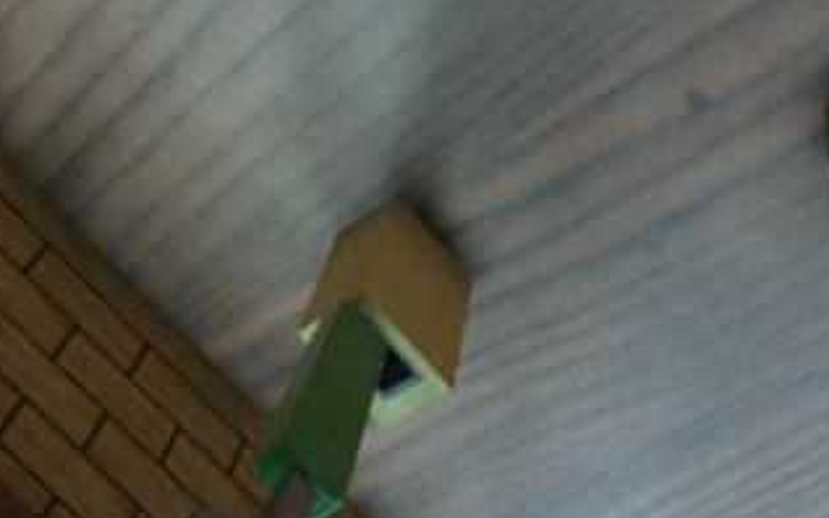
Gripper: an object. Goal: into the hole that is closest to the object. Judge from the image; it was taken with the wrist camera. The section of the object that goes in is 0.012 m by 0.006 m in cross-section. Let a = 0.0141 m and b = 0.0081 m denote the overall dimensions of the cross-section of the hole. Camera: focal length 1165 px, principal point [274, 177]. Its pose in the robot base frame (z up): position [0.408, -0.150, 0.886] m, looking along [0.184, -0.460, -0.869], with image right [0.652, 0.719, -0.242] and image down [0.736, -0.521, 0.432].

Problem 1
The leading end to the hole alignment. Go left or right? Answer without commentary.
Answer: right
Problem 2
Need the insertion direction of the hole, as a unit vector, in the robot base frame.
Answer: [0.00, 0.00, -1.00]
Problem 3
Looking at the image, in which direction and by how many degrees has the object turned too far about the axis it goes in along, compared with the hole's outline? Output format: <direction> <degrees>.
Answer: counterclockwise 4.7
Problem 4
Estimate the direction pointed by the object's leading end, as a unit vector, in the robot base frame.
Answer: [0.14, -0.19, -0.97]
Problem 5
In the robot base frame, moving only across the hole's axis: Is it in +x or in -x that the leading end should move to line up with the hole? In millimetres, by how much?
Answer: 9.3 mm +x
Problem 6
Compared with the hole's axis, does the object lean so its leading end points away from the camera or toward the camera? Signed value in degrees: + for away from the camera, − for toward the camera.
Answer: +13.8
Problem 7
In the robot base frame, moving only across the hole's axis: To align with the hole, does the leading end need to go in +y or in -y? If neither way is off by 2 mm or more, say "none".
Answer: -y
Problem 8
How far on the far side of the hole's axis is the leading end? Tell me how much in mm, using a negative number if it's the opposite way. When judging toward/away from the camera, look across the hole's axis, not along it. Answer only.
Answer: -8.8
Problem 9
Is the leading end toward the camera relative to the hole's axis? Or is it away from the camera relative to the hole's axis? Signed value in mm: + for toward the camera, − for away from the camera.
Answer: +8.8
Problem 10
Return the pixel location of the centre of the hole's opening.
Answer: [375, 358]
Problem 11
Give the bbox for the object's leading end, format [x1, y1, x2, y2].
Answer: [325, 297, 386, 358]
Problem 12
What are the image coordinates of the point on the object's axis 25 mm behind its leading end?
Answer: [336, 381]
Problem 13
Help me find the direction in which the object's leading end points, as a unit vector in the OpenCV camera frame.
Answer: [0.19, -0.21, 0.96]
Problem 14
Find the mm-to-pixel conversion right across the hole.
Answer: 5.4
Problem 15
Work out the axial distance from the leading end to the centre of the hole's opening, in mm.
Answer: 5.5
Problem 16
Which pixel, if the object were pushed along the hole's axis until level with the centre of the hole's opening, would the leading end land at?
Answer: [361, 312]
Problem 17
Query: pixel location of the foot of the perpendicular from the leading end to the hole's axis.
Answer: [370, 374]
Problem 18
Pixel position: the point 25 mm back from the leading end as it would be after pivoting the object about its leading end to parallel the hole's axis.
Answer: [327, 412]
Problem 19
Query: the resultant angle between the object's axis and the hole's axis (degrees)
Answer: 13.8
